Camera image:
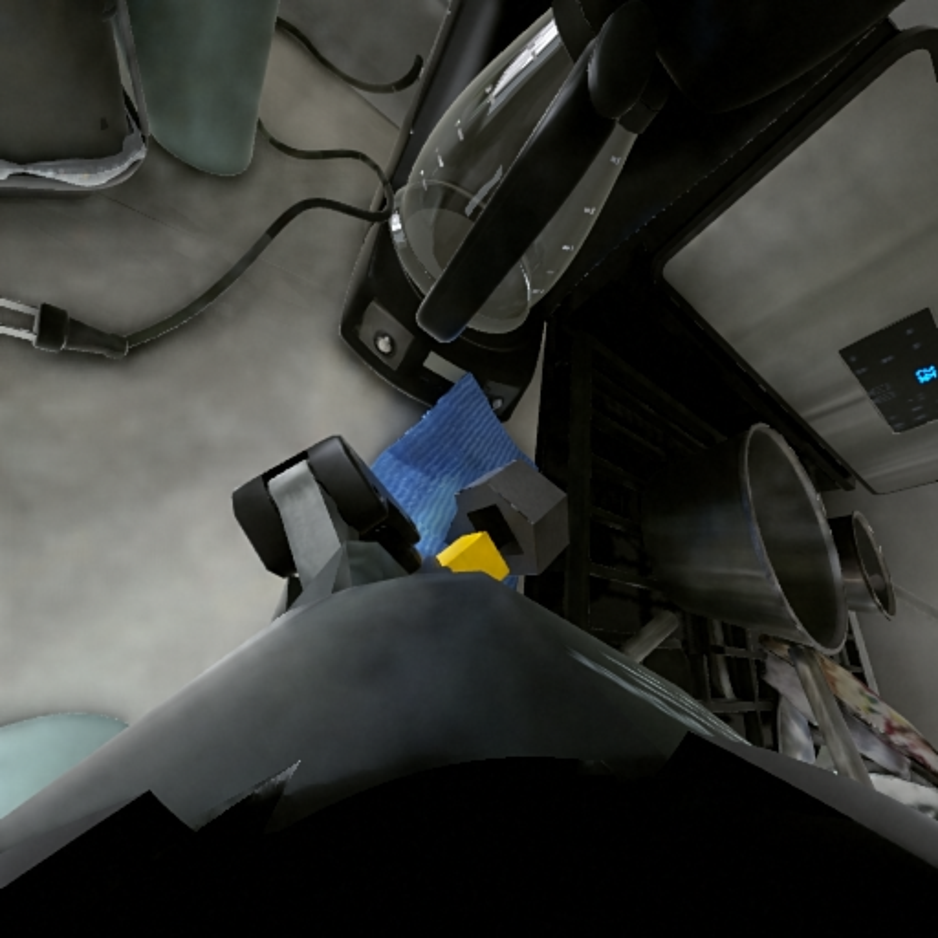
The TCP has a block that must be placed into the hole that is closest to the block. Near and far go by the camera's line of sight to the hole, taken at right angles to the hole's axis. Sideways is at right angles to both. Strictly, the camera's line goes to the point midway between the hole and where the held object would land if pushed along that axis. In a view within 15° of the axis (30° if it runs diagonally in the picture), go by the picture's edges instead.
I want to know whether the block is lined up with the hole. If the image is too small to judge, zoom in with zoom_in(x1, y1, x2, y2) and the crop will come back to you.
zoom_in(430, 430, 620, 620)
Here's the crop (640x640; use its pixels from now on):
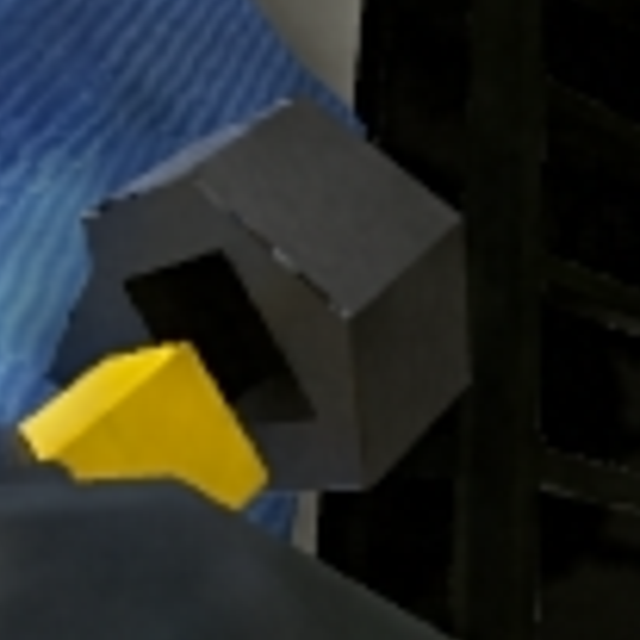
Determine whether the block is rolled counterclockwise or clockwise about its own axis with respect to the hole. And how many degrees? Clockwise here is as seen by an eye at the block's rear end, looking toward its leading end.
1 degree counterclockwise
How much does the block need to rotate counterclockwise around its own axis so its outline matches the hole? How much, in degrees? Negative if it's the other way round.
-1
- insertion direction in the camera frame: [0.69, -0.42, 0.59]
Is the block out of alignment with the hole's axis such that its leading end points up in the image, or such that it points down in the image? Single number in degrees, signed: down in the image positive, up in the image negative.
0
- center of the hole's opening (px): (213, 345)
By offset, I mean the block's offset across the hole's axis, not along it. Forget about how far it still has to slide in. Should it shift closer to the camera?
Yes
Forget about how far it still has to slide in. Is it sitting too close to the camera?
No
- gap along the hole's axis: 10 mm
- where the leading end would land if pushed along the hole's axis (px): (221, 384)
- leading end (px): (185, 415)
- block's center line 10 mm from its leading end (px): (146, 449)
